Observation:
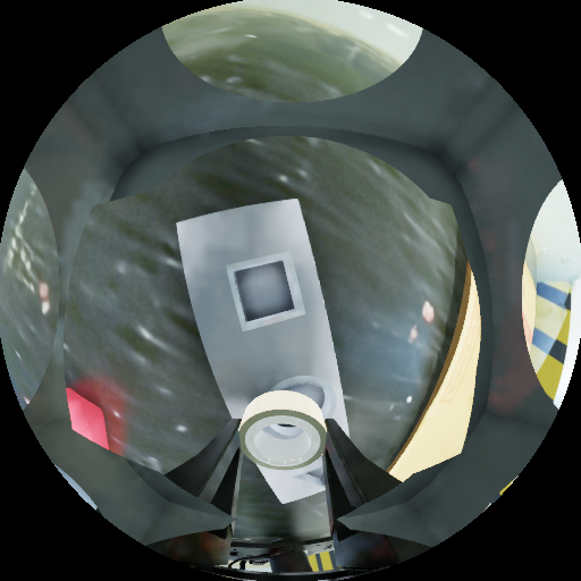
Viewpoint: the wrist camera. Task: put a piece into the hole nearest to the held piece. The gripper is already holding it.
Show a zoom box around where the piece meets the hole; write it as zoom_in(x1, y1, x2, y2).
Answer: zoom_in(160, 320, 380, 540)
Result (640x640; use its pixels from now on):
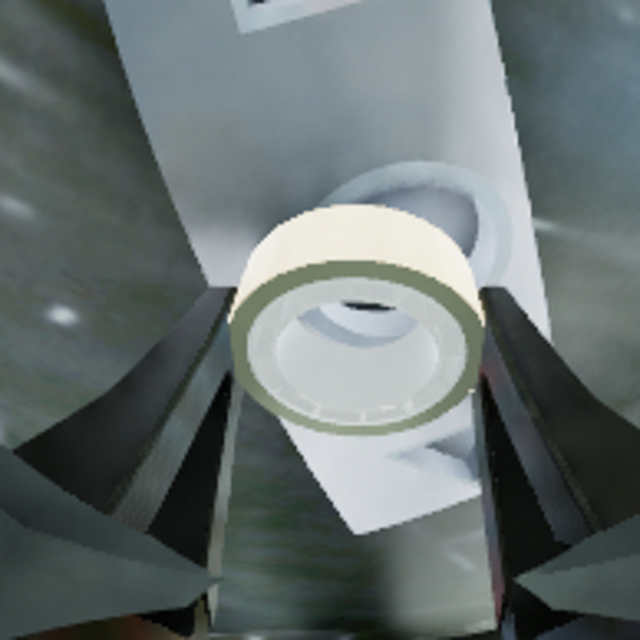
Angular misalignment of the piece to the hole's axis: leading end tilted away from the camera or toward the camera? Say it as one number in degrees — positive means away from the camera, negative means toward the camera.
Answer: 5
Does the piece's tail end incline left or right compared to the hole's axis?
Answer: Left
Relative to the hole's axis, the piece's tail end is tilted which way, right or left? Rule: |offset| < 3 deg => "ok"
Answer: Left
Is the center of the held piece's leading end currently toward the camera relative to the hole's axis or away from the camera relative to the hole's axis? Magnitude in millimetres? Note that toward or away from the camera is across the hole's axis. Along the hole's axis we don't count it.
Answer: Toward, 11 mm
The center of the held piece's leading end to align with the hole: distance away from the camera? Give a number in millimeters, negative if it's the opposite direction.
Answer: 11
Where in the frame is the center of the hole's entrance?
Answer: [406, 264]
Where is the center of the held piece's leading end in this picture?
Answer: [358, 299]
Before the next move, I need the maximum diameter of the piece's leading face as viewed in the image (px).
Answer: 230 px
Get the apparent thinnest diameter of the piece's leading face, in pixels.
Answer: 172 px
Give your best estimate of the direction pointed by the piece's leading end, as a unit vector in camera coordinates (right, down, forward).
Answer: [-0.01, 0.01, 1.00]
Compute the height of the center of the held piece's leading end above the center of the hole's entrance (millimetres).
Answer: 19 mm
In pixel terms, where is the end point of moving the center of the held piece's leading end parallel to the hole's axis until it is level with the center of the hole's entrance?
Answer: [339, 249]
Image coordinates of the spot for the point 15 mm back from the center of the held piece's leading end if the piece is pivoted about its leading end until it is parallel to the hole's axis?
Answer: [378, 350]
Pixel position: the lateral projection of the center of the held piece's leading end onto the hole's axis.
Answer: [433, 313]
